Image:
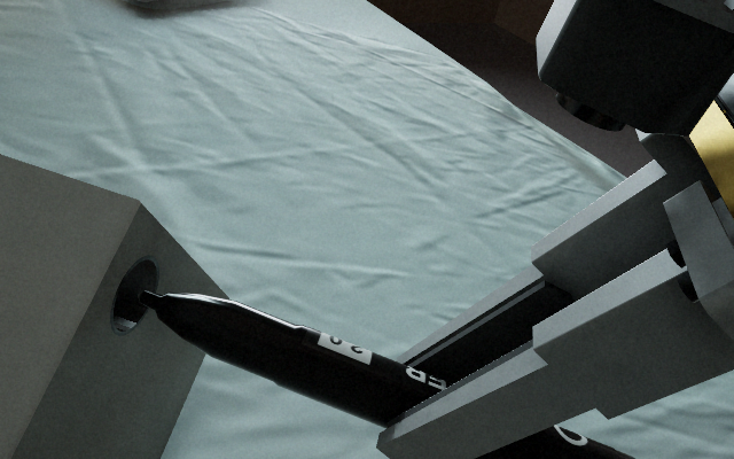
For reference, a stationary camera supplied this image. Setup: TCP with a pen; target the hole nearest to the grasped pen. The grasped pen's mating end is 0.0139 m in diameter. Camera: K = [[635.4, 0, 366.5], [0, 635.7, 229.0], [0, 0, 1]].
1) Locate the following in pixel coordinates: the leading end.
x=137, y=294

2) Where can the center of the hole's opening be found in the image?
x=136, y=295

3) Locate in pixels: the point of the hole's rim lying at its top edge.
x=151, y=260

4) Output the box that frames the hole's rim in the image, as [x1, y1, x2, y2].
[113, 259, 157, 331]

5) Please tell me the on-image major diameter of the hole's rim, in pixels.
78

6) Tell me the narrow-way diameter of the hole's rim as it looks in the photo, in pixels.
33

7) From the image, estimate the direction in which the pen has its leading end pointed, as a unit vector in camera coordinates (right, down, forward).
[-0.93, -0.37, -0.02]

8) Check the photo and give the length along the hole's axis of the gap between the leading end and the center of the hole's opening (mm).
0.3

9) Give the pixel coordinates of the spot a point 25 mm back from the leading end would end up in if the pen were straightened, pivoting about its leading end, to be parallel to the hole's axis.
x=235, y=329

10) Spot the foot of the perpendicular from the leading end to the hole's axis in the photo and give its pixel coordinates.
x=137, y=295

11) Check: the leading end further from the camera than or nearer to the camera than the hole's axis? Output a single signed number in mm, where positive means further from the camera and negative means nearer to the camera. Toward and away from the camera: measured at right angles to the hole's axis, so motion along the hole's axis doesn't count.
-0.2

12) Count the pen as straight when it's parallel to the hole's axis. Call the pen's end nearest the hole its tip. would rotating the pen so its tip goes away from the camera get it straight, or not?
yes

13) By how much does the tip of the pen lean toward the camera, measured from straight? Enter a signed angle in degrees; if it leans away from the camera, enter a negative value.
10°

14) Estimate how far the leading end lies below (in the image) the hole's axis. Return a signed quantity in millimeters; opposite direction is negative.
-0.3
